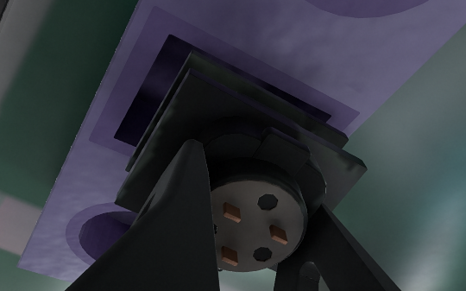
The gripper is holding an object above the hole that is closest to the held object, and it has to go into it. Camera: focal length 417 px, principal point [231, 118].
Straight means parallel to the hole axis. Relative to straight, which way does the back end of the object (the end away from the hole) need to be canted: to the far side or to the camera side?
Far side
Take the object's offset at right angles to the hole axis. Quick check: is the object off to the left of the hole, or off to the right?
It's off to the right.
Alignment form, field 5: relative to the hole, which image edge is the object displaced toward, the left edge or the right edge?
Right edge
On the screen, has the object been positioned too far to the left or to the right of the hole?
It has been positioned too far to the right.
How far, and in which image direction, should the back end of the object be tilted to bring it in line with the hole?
4° to the left
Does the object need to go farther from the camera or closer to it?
Closer to the camera, by 1 mm.
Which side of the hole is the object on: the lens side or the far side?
the far side
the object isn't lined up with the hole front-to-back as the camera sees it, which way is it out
back, away from the camera
